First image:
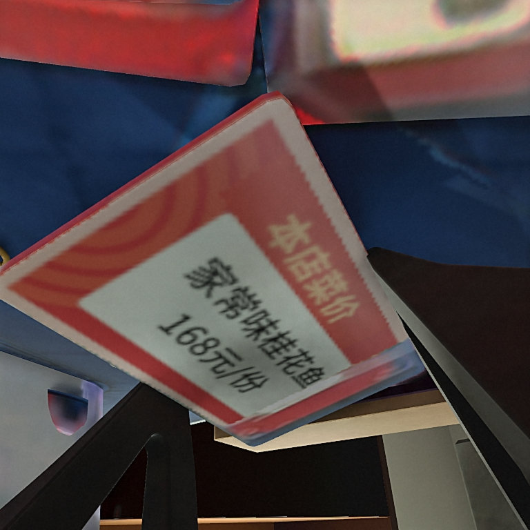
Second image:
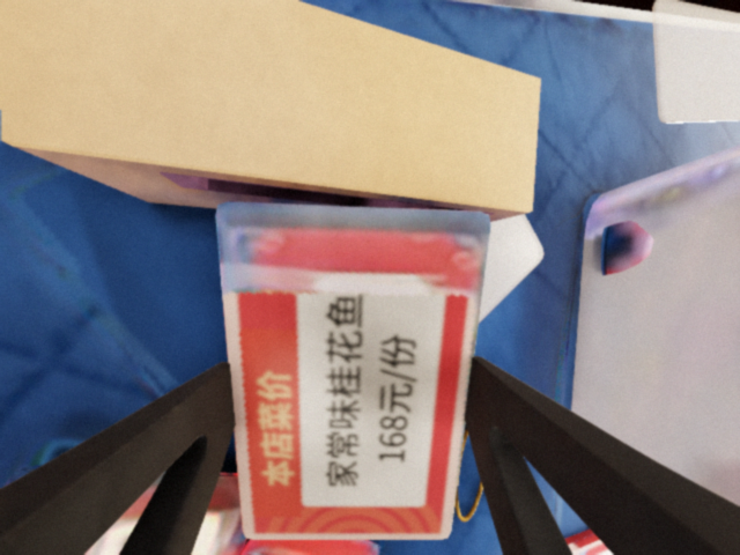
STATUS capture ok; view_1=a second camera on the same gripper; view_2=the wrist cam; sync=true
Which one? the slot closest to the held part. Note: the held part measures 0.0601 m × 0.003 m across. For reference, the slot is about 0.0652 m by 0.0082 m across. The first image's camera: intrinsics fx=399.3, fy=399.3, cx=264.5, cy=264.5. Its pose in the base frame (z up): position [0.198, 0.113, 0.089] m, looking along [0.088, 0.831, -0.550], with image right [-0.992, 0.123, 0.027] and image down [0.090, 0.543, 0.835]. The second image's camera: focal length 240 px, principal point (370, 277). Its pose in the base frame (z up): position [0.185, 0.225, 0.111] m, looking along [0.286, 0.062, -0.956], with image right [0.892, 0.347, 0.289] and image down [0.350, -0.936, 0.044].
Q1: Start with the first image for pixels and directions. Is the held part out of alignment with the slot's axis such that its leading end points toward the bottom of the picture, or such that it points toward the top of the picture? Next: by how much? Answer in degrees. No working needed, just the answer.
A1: 9° down
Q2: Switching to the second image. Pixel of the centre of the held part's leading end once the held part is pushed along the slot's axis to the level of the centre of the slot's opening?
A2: (356, 195)
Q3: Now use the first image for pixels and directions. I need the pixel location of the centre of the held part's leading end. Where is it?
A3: (334, 406)
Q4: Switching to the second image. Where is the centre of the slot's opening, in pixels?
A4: (354, 201)
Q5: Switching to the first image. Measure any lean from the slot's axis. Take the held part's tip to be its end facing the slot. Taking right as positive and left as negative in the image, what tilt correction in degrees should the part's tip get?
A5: -3°
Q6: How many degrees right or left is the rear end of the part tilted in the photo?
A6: 3° left.
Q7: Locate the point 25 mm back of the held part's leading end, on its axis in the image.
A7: (300, 373)
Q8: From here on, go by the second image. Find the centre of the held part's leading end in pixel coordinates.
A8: (356, 206)
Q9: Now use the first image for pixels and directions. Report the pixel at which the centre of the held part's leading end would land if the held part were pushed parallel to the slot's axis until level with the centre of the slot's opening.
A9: (336, 408)
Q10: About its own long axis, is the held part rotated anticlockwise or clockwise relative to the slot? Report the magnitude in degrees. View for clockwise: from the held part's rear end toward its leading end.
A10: 14° anticlockwise
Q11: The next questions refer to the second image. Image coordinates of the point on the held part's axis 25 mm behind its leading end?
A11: (353, 314)
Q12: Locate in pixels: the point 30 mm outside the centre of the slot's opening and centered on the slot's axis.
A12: (349, 325)
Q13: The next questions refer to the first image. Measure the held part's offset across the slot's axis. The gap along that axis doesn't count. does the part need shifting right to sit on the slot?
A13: no
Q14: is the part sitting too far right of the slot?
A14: yes
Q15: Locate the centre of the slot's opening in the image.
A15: (332, 392)
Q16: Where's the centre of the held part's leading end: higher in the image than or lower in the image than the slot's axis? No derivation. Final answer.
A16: Lower
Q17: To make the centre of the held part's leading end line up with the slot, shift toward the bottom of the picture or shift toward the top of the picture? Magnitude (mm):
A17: 5.1 mm up
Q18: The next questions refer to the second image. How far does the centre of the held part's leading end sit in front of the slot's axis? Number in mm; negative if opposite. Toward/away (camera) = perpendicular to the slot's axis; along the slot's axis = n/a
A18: 5.1
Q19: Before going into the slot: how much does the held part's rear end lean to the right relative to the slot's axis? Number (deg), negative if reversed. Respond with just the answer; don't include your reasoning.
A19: 1
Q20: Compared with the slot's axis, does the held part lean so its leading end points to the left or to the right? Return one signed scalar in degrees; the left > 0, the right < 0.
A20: 1
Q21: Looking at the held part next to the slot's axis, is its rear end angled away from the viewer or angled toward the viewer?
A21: Away
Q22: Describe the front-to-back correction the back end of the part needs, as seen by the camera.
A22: Leaning toward the camera
